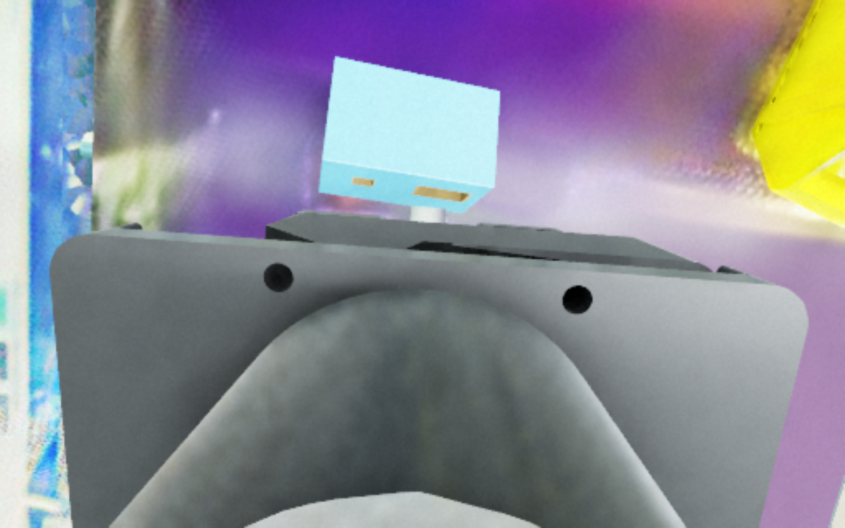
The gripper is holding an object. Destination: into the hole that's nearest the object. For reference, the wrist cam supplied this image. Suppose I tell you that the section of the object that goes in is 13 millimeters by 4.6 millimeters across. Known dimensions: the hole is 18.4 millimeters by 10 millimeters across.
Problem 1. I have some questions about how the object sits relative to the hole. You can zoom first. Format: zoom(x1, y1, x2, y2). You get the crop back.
zoom(310, 130, 480, 300)
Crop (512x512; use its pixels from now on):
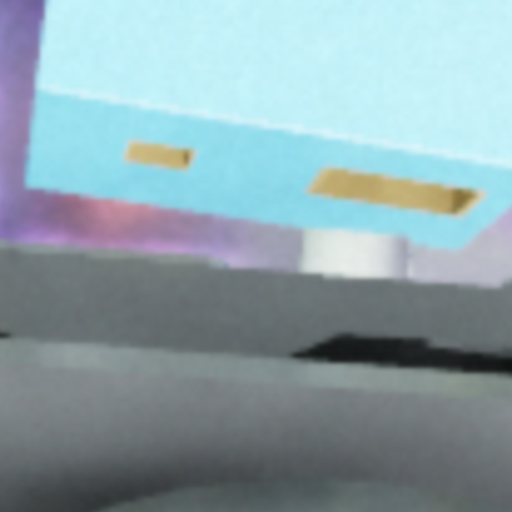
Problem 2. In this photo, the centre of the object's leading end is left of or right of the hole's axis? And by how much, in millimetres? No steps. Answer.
Left, 4.2 mm
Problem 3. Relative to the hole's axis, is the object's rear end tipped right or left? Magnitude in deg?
Right, 0.4°
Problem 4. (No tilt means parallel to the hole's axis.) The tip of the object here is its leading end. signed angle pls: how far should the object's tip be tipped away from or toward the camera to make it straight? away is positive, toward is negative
-5.2°
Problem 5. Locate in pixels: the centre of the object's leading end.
(357, 239)
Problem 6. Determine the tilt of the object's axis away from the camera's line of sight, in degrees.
68.2°
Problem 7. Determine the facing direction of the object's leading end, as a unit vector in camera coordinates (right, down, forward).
[0.07, -0.96, 0.27]
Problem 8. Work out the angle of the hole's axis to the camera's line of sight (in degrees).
71.5°
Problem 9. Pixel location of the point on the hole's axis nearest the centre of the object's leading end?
(391, 247)
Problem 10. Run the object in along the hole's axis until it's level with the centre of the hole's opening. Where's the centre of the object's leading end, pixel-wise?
(361, 183)
